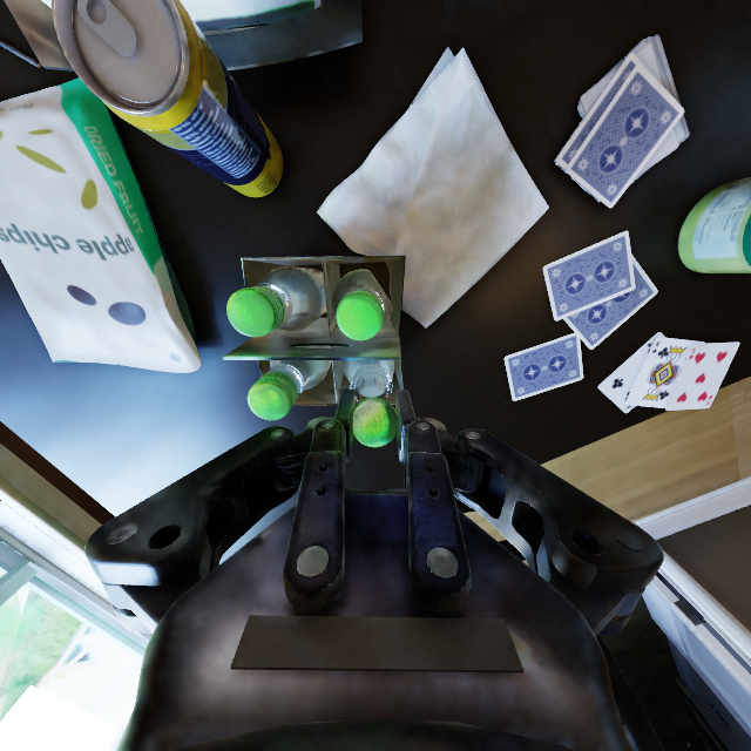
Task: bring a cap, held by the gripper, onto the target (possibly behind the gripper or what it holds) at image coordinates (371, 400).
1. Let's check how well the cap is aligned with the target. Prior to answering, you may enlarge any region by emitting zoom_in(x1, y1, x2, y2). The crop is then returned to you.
zoom_in(320, 340, 440, 460)
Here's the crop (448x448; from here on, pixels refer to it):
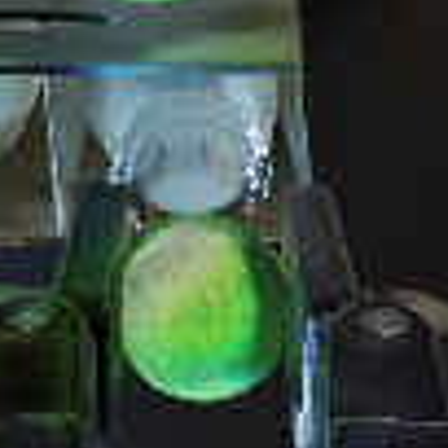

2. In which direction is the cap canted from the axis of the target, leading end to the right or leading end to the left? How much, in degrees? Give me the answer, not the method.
left, 1.9°

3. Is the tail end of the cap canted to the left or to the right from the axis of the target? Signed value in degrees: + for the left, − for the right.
-1.9

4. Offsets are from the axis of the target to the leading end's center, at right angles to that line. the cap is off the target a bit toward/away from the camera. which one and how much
away, 8.3 mm

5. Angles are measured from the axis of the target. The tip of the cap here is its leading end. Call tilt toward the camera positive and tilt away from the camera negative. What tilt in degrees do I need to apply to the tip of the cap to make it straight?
+23.2°

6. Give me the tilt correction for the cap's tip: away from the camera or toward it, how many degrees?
Toward the camera, 23.2°

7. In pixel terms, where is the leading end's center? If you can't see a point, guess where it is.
(200, 296)

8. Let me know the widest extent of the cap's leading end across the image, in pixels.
169 px

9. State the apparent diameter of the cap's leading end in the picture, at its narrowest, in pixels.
166 px

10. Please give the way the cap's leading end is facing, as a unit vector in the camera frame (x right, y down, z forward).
[-0.05, 0.05, 1.00]

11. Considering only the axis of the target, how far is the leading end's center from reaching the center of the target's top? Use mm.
8.0 mm

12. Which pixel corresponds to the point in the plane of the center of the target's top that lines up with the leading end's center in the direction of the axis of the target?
(199, 271)

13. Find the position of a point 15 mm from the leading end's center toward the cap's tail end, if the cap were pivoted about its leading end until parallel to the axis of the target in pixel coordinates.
(202, 349)
